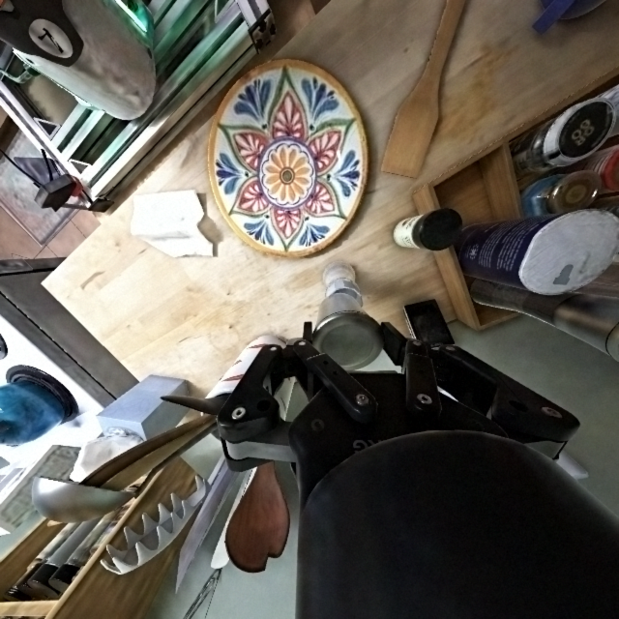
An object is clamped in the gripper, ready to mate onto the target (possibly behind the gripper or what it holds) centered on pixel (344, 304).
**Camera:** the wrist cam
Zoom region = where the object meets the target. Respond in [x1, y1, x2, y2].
[300, 260, 400, 360]
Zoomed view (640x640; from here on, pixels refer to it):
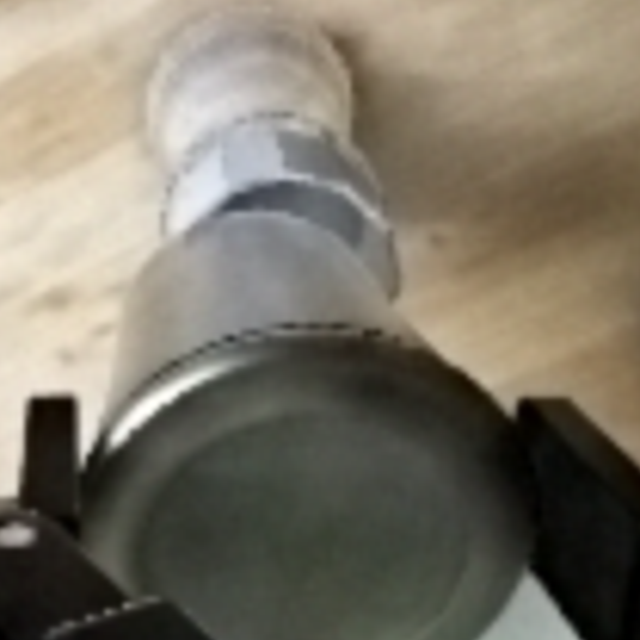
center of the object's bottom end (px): [246, 329]
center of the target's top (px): [285, 284]
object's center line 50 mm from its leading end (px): [288, 496]
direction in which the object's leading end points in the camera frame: [0.02, -0.48, 0.88]
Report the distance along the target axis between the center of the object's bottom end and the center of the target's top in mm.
Can't tell exactly at this size: roughly 0 to 21 mm. A closer look would settle it.
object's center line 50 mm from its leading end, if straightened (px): [261, 456]
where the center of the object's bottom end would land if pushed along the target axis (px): [245, 321]
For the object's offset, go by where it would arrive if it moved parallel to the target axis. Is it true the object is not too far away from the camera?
No
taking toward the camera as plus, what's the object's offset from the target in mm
-6 mm
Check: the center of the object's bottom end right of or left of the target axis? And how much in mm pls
left, 8 mm
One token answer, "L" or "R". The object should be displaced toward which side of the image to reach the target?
R
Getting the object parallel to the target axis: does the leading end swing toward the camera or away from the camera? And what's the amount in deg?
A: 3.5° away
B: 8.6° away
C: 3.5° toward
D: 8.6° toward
B
